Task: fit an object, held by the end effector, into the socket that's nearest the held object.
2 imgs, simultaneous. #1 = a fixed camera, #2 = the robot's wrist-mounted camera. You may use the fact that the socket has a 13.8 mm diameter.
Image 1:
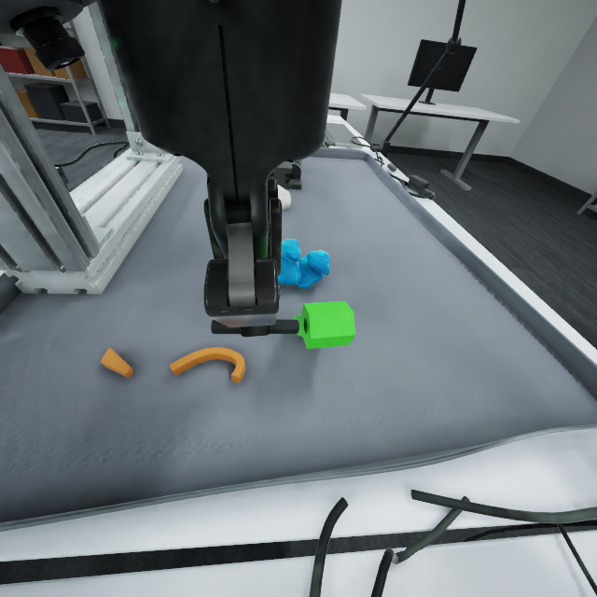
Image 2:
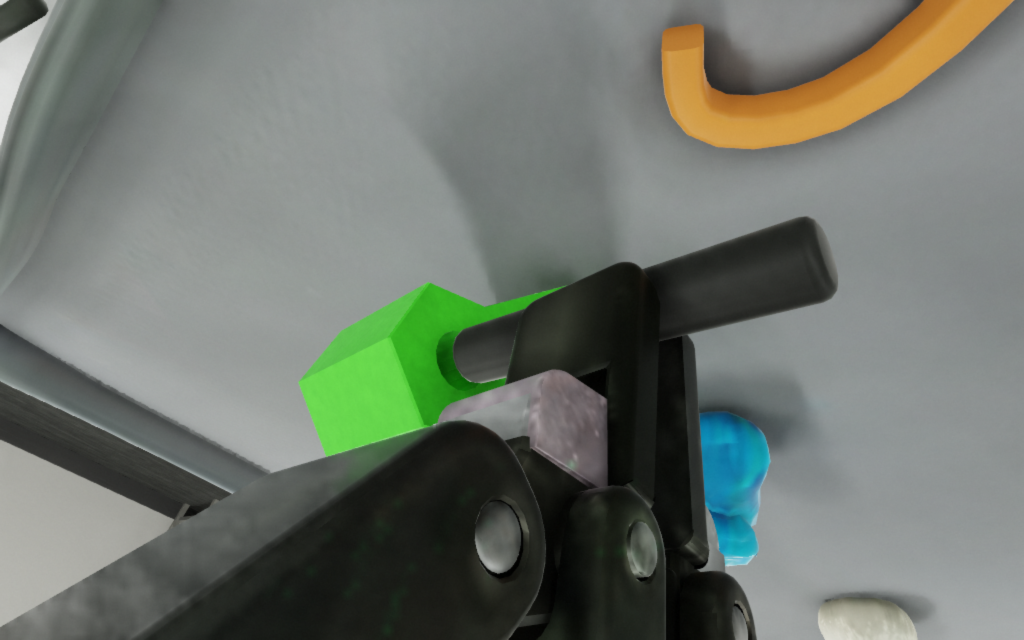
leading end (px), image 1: [298, 326]
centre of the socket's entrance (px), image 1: [305, 326]
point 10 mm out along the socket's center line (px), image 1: [293, 326]
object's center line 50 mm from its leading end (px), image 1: [235, 326]
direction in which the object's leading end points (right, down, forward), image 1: [0.98, 0.03, 0.20]
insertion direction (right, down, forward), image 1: [0.98, -0.05, 0.19]
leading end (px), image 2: [469, 356]
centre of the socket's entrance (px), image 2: [460, 360]
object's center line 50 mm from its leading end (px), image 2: [697, 291]
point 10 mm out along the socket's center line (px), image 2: [492, 347]
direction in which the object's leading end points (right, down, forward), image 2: [-0.74, 0.24, 0.63]
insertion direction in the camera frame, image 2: [-0.73, 0.31, 0.61]
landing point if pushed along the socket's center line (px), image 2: [447, 365]
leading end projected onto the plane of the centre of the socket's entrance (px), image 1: [306, 326]
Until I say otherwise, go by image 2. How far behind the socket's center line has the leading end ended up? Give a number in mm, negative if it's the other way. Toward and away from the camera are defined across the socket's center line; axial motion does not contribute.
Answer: -4.2
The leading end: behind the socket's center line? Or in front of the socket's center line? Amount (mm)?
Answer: in front, 4.2 mm
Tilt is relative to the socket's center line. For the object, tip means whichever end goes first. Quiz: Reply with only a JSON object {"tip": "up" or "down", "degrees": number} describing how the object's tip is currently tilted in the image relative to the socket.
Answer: {"tip": "up", "degrees": 4}
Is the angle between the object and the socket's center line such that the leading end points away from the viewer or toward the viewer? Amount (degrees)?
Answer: away, 1°
